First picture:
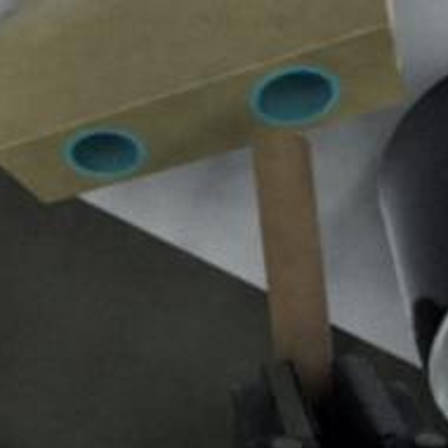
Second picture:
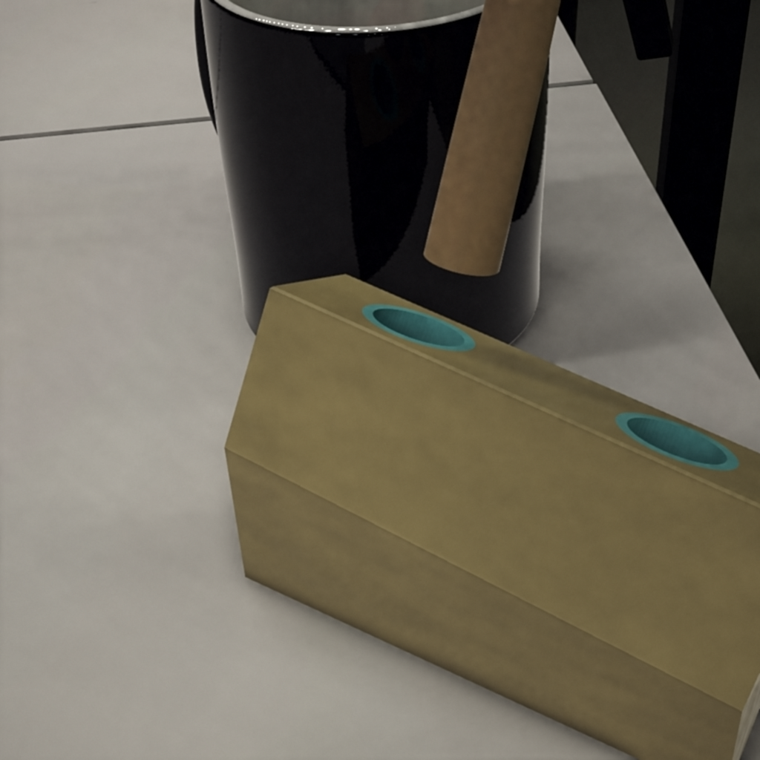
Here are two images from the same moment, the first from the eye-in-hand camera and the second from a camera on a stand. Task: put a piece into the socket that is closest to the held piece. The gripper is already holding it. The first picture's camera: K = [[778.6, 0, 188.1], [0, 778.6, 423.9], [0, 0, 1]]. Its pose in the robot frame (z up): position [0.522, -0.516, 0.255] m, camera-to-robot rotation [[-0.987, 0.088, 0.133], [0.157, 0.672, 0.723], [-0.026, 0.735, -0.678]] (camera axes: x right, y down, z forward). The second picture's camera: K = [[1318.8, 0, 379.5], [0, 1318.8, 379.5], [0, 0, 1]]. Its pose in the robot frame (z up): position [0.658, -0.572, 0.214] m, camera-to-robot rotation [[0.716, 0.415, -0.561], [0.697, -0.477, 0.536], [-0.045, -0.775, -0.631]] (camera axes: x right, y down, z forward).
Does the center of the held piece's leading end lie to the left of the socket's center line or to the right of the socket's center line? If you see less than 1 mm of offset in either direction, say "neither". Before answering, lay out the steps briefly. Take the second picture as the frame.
Leading end at (461, 261), socket at (418, 327)
Gap along the axis ≈ 15.5 mm
Pushed straight in, it lands at (436, 336)
Its miss has a component of 20.0 px to the right
Scale that way ≈ 5.15 px/mm
Offset = 20.0 / 5.15 = 3.9 mm
Answer: right
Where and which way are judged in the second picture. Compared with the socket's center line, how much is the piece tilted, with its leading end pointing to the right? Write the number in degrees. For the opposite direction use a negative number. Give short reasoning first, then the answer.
Leading end at (461, 261)
30 mm back along its center line: (498, 106)
If it were straight, that would be at (512, 107)
The difference has a component of 14.1 px to the left
At about 5.5 px/mm, that's 14.1 / 5.5 = 2.6 mm
Its back end leans asin(2.6 / 30) = 5° that way, so its leading end points to the right
Answer: 5
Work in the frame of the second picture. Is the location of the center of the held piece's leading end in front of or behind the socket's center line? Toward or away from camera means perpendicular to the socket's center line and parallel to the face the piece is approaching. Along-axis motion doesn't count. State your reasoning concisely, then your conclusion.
The second picture: leading end at (461, 261), socket at (418, 327)
The first picture: leading end at (281, 153), socket at (294, 97)
Let g be the gap along the axis, d the offset away from the second picture's camera, and s the offset to the right in the second picture
s ≈ 3.9 mm
In the second picture it looks 14.3 mm out along the axis: 0.97 g + 0.26 d = 14.3
In the first picture it looks -4.6 mm across the axis (right is positive): 0.53 d - 0.85 s = -4.6
Solving: g = 15.4 mm, d = -2.4 mm
Answer: in front
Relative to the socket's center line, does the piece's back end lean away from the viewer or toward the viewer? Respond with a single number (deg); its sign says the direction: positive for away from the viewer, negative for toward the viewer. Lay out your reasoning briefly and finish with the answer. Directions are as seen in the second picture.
If it were straight, the piece would be seen about 78° from end-on
It's seen about 73° from end-on
Its back end leans 78 - 73 = 5° toward the viewer, so its leading end points away from the viewer
Answer: -5
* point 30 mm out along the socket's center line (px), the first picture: (305, 202)
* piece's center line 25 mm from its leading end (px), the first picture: (290, 236)
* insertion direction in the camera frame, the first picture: [-0.05, -0.97, 0.25]
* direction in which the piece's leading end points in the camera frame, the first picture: [-0.04, -0.92, 0.38]
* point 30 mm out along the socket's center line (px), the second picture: (466, 180)
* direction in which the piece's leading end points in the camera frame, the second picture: [-0.20, 0.90, 0.39]
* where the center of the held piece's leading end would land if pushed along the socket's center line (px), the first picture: (276, 100)
